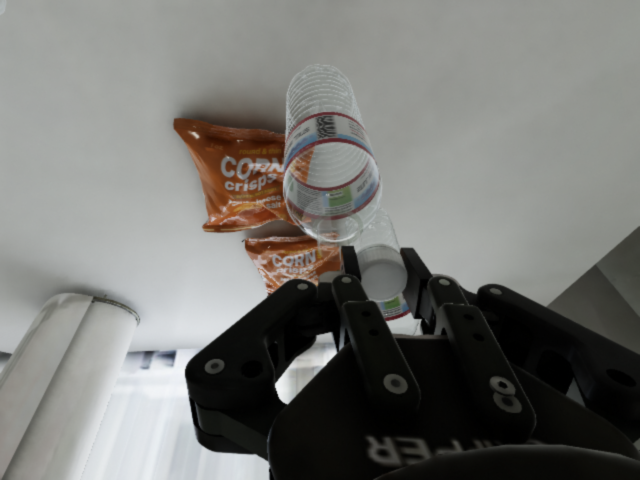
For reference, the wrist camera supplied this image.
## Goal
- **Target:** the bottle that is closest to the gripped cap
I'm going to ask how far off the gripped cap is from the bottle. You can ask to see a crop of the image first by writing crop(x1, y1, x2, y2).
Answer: crop(270, 180, 440, 350)
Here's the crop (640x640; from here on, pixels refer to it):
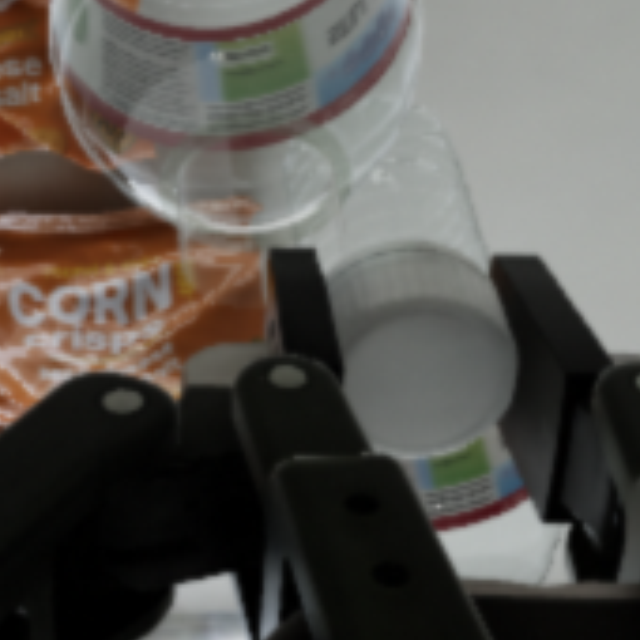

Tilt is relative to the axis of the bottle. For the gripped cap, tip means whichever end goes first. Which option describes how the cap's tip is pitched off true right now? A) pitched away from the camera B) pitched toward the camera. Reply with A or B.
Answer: A

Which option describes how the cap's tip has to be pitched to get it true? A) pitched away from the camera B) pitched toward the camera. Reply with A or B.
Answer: B

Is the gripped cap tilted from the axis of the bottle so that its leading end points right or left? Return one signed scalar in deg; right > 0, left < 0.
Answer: +1

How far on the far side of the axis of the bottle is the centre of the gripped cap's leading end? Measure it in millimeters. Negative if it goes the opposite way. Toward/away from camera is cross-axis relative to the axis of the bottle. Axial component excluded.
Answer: +10.7

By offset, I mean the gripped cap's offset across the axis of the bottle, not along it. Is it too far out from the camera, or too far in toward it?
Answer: Too far out from the camera, 10.7 mm.

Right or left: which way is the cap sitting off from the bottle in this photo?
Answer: right

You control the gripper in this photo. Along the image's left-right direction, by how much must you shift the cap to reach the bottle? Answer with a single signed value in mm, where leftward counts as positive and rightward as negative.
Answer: +17.9 mm

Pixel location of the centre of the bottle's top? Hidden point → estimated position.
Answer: [255, 190]

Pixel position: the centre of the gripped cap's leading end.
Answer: [402, 322]

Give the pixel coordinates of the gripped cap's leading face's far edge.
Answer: [413, 398]

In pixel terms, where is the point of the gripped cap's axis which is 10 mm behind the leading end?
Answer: [412, 364]

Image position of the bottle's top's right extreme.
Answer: [352, 172]

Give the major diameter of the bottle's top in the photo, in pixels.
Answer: 194 px

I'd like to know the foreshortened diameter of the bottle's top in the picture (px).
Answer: 133 px

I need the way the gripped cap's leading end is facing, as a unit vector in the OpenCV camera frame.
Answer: [0.02, -0.50, 0.87]

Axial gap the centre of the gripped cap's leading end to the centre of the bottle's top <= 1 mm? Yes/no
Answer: No

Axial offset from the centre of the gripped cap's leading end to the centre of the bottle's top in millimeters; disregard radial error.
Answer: 21.6 mm

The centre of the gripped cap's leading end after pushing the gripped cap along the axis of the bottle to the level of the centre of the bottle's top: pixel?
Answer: [377, 214]
